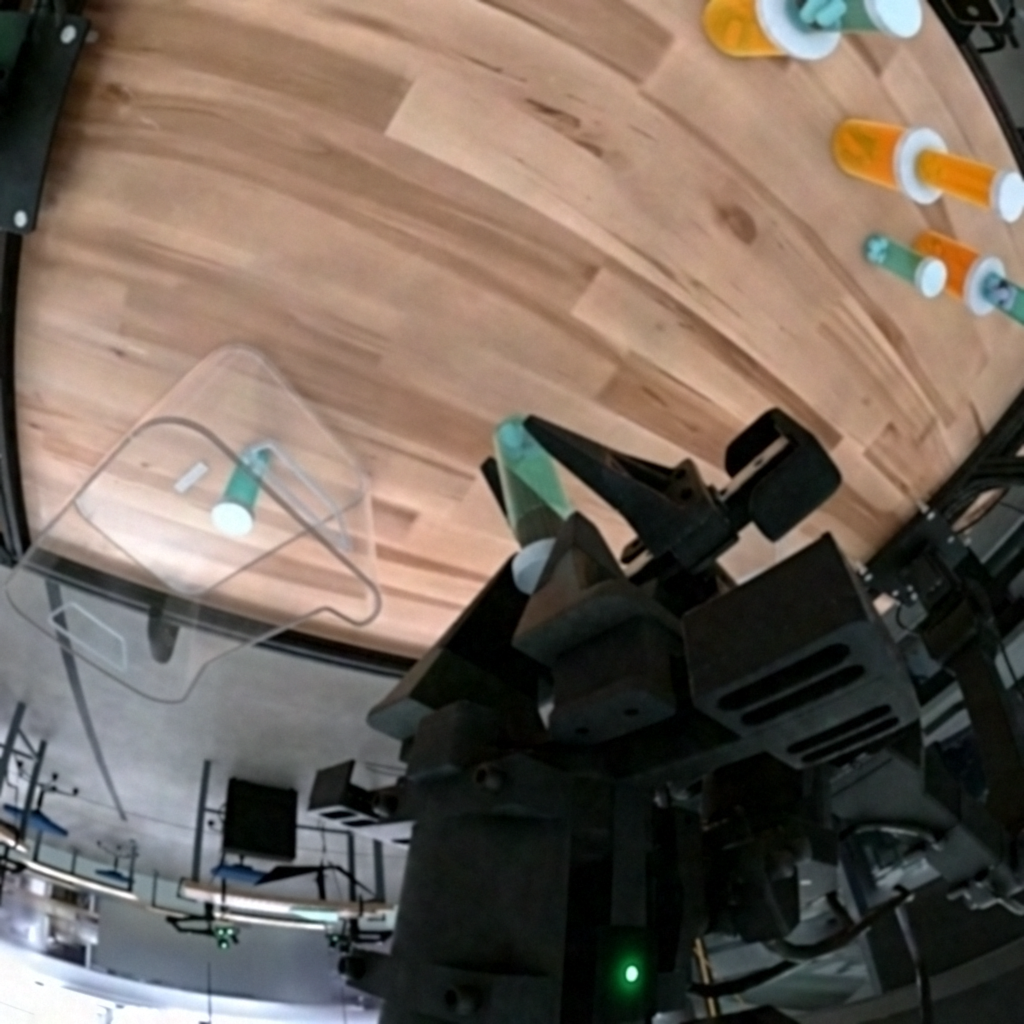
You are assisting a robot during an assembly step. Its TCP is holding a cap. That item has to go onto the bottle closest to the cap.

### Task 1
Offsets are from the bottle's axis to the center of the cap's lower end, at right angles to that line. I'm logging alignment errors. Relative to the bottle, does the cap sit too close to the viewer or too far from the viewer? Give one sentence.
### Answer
It sits too far from the viewer.

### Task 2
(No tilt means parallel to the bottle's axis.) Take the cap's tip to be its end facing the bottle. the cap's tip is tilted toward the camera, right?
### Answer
yes

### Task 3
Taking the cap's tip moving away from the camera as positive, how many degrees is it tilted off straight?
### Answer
-8°

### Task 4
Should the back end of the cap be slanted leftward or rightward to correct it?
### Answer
It should be slanted rightward.

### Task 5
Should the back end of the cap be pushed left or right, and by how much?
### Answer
Right, 4°

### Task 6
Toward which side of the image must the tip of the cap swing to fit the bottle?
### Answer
Left
